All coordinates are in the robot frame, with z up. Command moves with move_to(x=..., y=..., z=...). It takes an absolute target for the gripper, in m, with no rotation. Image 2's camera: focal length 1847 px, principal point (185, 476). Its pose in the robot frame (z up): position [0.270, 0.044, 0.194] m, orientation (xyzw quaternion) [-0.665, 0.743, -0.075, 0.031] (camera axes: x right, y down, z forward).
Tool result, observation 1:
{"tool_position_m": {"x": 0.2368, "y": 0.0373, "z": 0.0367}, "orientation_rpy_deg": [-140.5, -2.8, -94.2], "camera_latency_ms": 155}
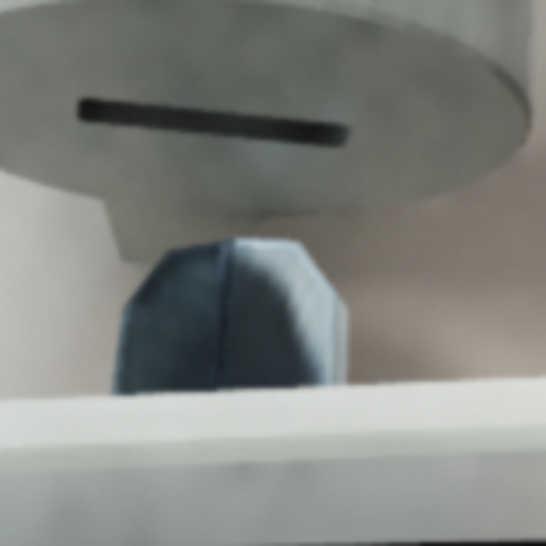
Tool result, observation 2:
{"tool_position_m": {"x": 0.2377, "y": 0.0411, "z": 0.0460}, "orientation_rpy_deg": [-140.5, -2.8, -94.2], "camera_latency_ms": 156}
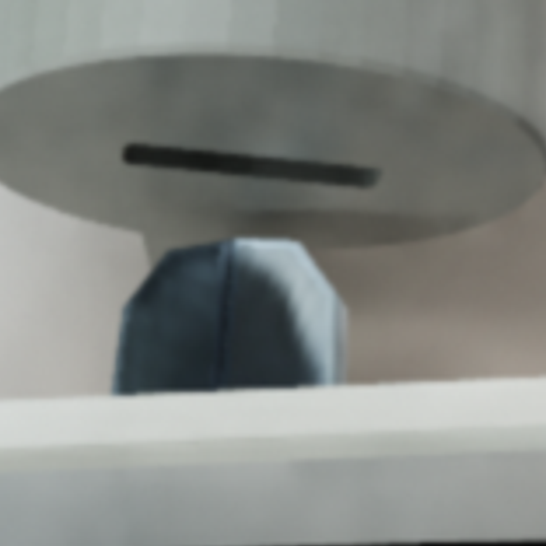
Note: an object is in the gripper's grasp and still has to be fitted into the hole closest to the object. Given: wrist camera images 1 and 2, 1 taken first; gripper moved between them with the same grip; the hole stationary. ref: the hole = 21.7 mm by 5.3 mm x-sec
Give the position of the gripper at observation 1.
{"x": 0.2368, "y": 0.0373, "z": 0.0367}
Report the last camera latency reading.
156 ms
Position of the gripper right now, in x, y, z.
{"x": 0.2377, "y": 0.0411, "z": 0.0460}
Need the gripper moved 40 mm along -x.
move_to(x=0.1977, y=0.0411, z=0.0460)
